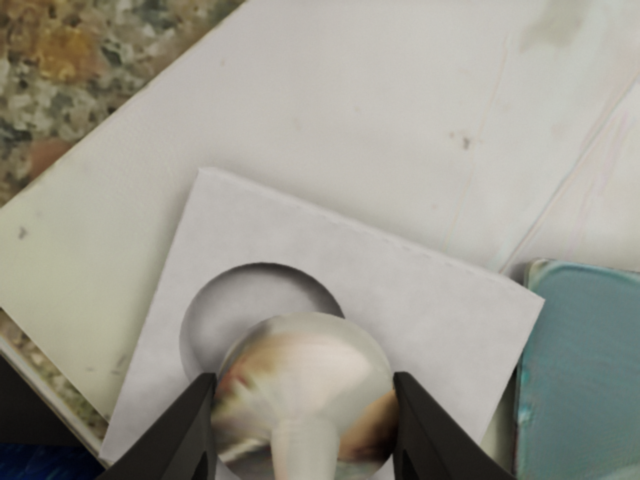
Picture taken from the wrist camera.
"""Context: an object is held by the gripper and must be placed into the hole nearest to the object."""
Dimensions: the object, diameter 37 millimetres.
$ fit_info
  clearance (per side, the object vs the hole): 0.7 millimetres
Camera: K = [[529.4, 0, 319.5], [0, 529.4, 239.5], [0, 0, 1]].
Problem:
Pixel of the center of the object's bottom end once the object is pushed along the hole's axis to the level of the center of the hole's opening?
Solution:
(305,372)
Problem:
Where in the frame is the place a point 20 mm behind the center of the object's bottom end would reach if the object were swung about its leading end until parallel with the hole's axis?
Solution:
(304,431)
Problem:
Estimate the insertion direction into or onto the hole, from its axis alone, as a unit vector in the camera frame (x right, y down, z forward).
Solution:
[-0.02, -0.15, 0.99]
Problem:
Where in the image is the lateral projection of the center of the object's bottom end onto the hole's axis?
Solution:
(261,357)
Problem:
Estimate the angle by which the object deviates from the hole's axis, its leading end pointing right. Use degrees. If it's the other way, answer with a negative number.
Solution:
-2
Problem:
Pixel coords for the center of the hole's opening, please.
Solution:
(264,346)
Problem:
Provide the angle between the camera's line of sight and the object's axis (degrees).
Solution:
38°
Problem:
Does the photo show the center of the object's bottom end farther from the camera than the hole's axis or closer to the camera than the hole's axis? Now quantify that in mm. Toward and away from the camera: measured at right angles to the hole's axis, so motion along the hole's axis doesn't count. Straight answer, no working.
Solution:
Farther, 4.9 mm
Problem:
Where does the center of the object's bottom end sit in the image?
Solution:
(305,384)
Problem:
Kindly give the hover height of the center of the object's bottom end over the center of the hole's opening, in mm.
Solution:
6.8 mm
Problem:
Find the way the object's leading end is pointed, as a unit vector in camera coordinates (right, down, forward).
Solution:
[-0.02, -0.39, 0.92]
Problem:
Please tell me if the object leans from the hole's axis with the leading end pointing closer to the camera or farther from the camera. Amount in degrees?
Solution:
Closer, 14°
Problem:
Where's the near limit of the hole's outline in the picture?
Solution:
(275,262)
